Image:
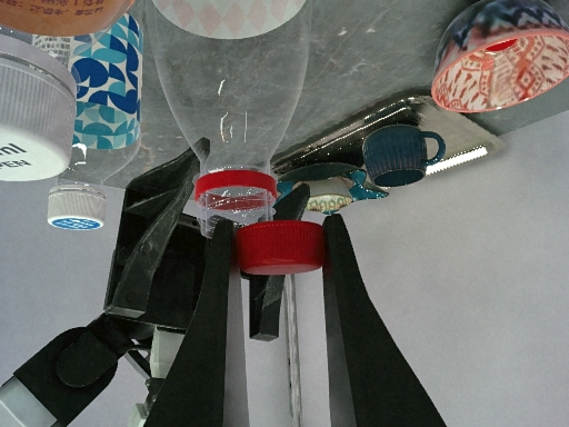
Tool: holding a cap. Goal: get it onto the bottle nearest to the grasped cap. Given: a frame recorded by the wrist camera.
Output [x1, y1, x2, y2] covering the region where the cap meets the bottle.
[170, 80, 450, 360]
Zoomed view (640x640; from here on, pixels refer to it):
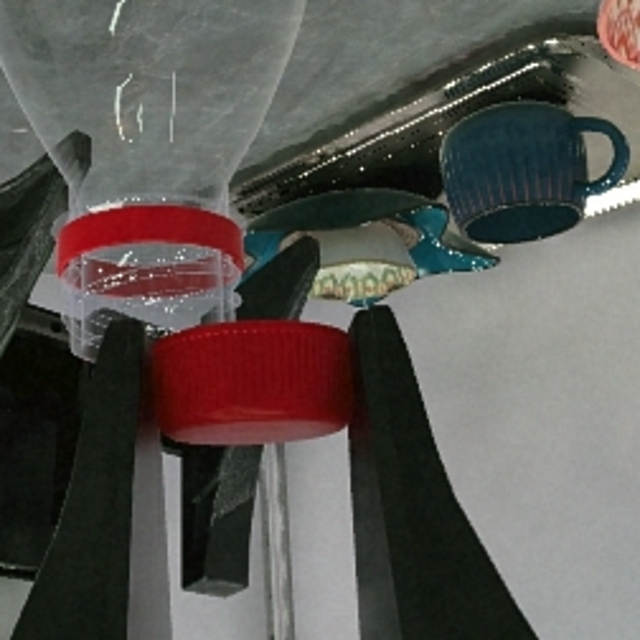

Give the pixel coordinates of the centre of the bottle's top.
(154, 349)

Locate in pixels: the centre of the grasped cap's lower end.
(251, 345)

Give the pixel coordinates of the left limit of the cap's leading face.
(151, 348)

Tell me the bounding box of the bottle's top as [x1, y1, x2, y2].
[70, 328, 235, 366]

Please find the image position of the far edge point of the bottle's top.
(158, 366)

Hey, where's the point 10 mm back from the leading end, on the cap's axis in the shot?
(255, 414)

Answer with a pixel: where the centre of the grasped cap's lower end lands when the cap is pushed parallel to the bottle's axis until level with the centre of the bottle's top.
(251, 337)

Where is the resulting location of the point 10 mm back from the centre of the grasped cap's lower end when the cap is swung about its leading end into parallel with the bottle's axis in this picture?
(255, 414)

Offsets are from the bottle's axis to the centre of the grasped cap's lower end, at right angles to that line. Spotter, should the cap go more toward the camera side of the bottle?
No

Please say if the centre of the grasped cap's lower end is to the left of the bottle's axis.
no

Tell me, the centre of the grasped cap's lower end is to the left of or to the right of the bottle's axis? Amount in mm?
right, 14.2 mm
